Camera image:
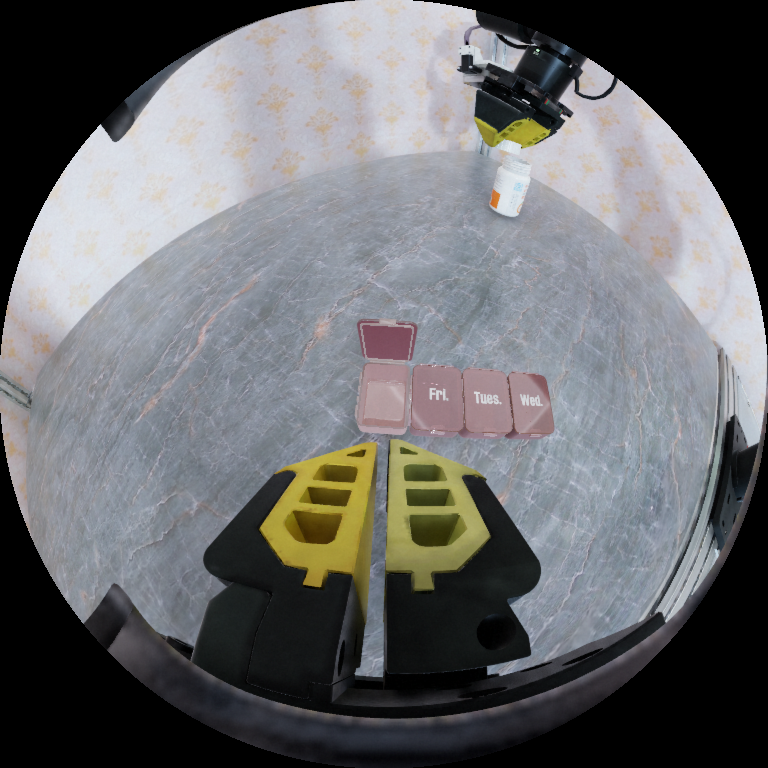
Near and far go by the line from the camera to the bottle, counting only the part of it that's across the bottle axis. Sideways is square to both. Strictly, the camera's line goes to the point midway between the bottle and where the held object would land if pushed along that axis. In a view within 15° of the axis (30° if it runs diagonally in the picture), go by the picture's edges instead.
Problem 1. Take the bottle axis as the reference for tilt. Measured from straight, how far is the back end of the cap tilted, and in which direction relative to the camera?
8°, away from the camera

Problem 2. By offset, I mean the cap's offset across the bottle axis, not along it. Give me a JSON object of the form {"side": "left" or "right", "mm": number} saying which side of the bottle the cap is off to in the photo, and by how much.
{"side": "left", "mm": 21.8}

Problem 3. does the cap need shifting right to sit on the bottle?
yes

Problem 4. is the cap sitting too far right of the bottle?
no
